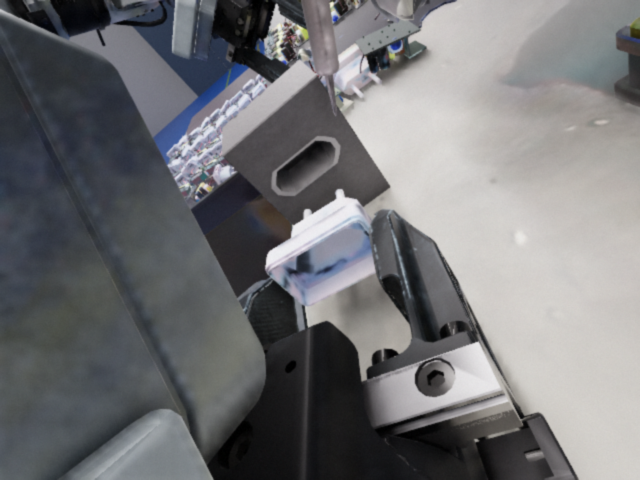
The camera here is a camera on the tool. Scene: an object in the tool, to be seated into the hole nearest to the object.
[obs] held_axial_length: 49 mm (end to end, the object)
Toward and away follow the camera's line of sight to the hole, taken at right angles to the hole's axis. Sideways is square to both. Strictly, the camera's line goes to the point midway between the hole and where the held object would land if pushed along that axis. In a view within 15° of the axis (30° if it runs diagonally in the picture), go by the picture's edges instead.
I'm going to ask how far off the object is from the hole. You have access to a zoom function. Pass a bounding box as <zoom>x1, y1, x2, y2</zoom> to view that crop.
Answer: <zoom>240, 90, 460, 310</zoom>
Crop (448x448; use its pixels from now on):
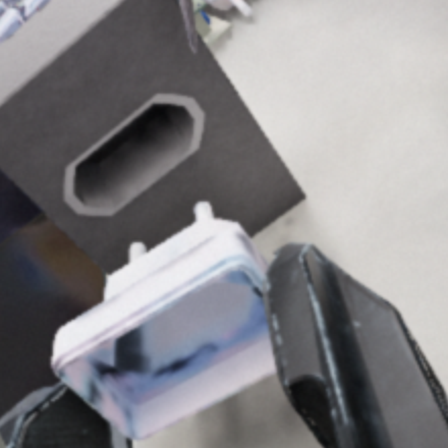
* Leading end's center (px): (169, 225)
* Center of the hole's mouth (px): (133, 157)
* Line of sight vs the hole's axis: 26.1°
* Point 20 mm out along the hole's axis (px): (149, 192)
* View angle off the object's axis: 31.1°
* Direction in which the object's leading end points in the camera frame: [-0.05, -0.61, 0.79]
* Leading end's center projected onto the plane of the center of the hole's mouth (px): (149, 182)
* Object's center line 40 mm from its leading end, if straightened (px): (216, 325)
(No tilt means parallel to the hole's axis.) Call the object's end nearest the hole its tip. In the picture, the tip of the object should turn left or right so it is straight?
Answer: left
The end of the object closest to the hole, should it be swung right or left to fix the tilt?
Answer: It should be swung left.
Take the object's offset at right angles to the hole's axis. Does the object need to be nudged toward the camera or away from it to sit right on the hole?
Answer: Toward it
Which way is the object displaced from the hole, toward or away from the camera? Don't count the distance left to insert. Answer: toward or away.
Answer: away
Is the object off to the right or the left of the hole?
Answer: It's off to the right.
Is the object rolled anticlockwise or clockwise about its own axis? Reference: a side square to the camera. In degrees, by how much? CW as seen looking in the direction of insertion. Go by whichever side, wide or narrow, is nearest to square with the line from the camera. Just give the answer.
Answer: Anticlockwise, 29.5°
